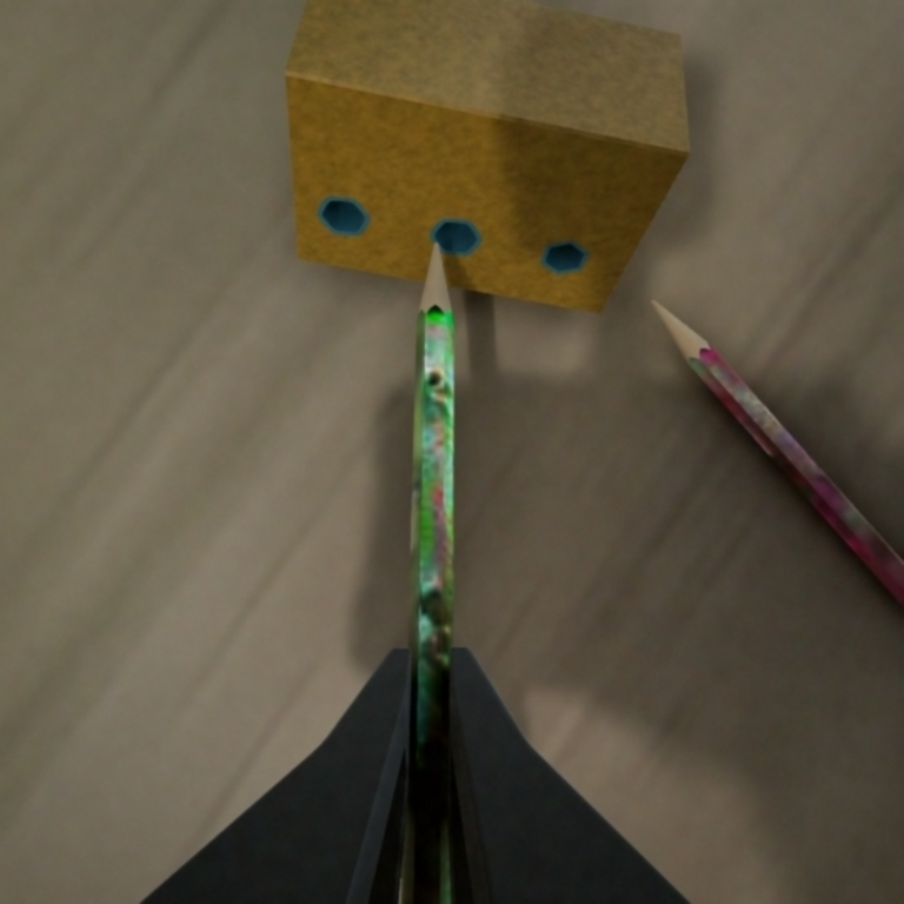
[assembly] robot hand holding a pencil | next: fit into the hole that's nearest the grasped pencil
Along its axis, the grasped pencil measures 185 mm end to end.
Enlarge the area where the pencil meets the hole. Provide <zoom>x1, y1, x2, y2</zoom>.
<zoom>320, 150, 570, 400</zoom>
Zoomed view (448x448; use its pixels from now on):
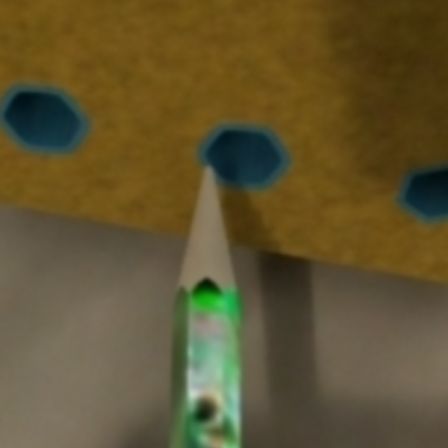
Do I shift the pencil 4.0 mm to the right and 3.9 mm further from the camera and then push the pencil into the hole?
Not yet. Swing the pencil's rear end 5.7° to the left and 3.5° nearer to the camera, pivoting on its leading end. Then make that move, and slide it straight in.
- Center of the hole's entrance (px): (243, 157)
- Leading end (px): (208, 169)
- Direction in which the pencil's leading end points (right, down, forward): [0.00, -0.92, 0.39]
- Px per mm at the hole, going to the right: 8.0
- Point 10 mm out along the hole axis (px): (235, 218)
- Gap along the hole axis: 6.4 mm
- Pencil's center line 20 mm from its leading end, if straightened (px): (189, 302)
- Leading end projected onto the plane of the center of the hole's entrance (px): (214, 129)
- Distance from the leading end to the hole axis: 5.6 mm
